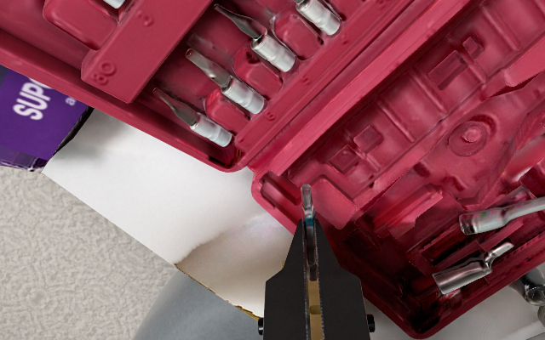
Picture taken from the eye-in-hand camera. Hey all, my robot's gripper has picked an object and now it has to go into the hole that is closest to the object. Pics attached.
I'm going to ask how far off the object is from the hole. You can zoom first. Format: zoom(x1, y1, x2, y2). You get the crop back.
zoom(260, 190, 410, 340)
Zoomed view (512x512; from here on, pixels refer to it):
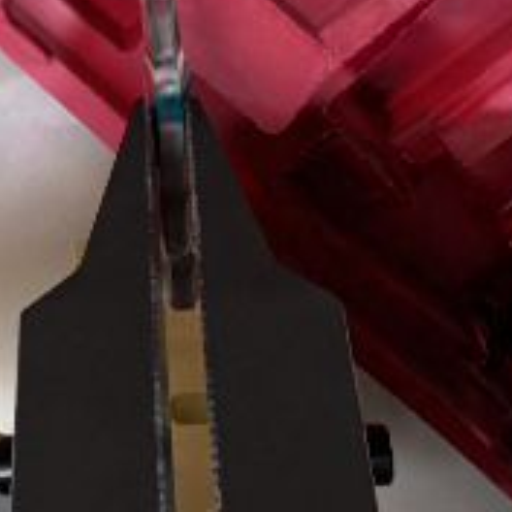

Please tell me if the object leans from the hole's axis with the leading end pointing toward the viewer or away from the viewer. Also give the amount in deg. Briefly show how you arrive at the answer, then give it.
If it were straight, the object would be seen about 53° from end-on
It's seen about 40° from end-on
Its tail end leans 53 - 40 = 13° toward the viewer, so its leading end points away from the viewer
=> Away, 13°

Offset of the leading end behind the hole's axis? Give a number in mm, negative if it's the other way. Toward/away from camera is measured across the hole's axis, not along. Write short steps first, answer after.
Leading end at x=182, y=298, hole at x=191, y=408
Gap along the axis ≈ 18.0 mm
Pushed straight in, it lands at x=191, y=410
Its miss has a component of 2.5 px toward the viewer
Scale that way ≈ 5.38 px/mm
Offset = 2.5 / 5.38 = 0.5 mm
=> -0.5

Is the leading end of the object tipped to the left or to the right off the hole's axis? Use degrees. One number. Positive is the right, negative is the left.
-1

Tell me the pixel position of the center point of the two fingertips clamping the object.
x=167, y=94

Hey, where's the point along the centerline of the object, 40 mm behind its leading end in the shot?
x=168, y=58

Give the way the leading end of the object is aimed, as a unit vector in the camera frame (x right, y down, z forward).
[0.10, 0.82, 0.57]

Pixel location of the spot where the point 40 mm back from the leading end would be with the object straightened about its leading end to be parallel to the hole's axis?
x=159, y=14
